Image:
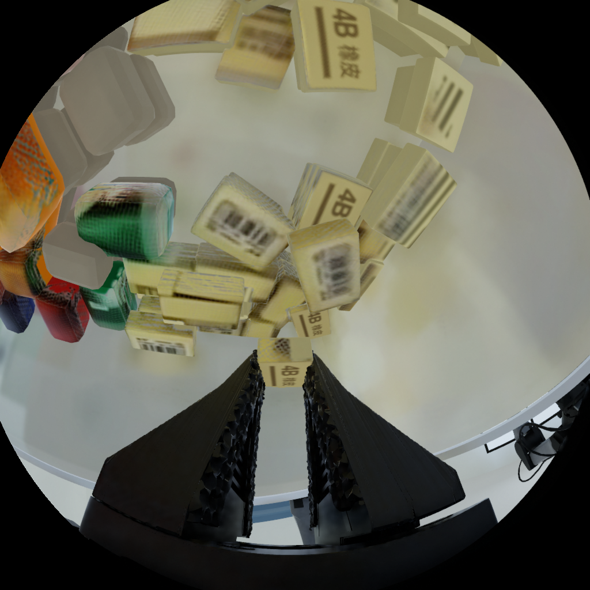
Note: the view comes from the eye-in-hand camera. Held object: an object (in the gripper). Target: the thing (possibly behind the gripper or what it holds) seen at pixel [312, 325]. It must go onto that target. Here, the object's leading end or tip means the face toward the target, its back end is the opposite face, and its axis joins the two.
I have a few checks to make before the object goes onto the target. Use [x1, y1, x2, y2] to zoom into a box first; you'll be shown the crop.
[150, 230, 350, 430]
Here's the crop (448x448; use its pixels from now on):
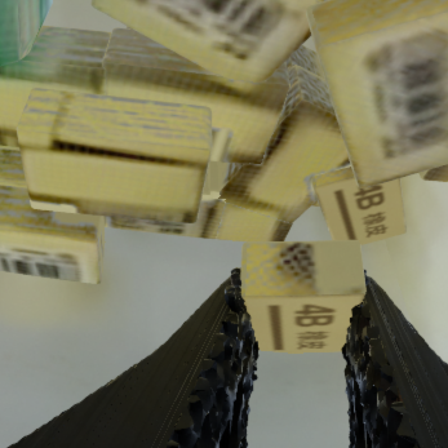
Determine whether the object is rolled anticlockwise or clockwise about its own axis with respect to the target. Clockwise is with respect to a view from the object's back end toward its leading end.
Clockwise
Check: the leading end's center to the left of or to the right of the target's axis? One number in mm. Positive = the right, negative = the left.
-16.3
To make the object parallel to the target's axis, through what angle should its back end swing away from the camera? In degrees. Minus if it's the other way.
-1
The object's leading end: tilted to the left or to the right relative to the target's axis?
Right
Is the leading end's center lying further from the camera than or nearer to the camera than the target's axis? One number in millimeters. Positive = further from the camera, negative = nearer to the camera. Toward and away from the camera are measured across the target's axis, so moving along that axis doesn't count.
-2.2
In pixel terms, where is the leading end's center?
(300, 279)
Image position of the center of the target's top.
(365, 213)
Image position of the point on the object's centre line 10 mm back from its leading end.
(302, 324)
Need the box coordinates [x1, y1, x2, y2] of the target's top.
[311, 163, 408, 253]
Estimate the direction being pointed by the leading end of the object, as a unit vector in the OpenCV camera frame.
[-0.06, -0.75, 0.66]
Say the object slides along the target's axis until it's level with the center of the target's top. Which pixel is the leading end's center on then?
(291, 223)
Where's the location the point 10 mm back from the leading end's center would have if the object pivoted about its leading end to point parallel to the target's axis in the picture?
(308, 323)
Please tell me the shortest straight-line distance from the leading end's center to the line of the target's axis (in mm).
16.5
